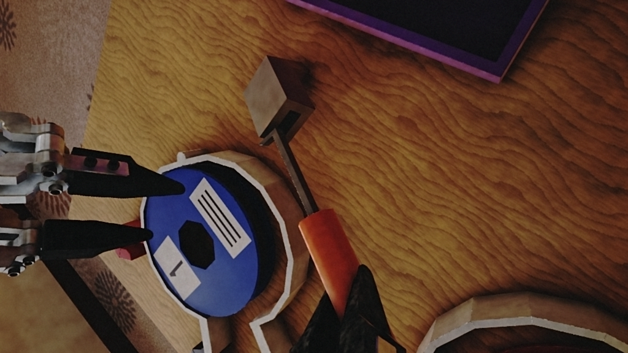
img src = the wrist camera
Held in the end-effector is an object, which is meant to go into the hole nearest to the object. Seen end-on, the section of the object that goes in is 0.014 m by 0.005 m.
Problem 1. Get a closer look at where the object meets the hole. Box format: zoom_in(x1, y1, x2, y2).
zoom_in(210, 100, 350, 240)
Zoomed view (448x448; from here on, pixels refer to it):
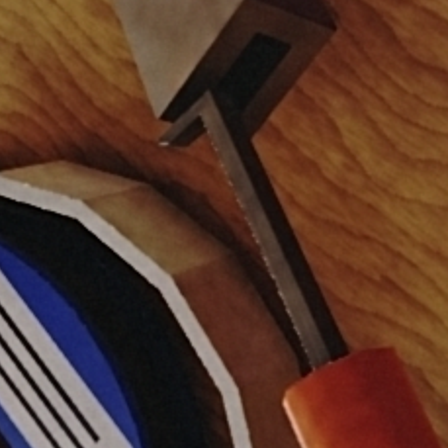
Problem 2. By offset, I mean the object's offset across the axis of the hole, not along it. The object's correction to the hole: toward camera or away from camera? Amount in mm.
Toward camera, 1.8 mm.
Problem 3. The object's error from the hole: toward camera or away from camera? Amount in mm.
Away from camera, 1.8 mm.
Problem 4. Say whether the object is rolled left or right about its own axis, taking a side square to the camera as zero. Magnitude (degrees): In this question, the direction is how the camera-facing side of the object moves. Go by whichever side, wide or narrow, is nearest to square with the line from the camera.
Left, 36 degrees
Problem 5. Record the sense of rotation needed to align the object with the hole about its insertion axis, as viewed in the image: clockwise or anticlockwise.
anticlockwise
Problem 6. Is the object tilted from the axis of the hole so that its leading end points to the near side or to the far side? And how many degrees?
Near side, 15 degrees
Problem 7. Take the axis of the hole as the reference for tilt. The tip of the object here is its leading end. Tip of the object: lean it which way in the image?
Right
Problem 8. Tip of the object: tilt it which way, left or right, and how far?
2° to the right
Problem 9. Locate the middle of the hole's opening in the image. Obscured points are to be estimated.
[247, 76]
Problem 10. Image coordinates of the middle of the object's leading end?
[192, 115]
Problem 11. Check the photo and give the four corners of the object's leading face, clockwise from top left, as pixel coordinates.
[154, 137], [209, 87], [230, 92], [176, 141]
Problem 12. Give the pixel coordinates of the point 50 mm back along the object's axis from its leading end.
[313, 389]
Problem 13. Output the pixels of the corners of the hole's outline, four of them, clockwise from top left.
[256, 32], [292, 45], [238, 116], [202, 106]
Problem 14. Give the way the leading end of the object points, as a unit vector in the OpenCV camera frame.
[-0.41, -0.85, 0.33]
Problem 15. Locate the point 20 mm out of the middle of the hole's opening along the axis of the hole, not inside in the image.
[286, 162]
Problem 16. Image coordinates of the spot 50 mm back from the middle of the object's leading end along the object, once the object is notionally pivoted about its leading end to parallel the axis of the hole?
[290, 364]
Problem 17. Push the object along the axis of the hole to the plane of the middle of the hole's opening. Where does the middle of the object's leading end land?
[189, 108]
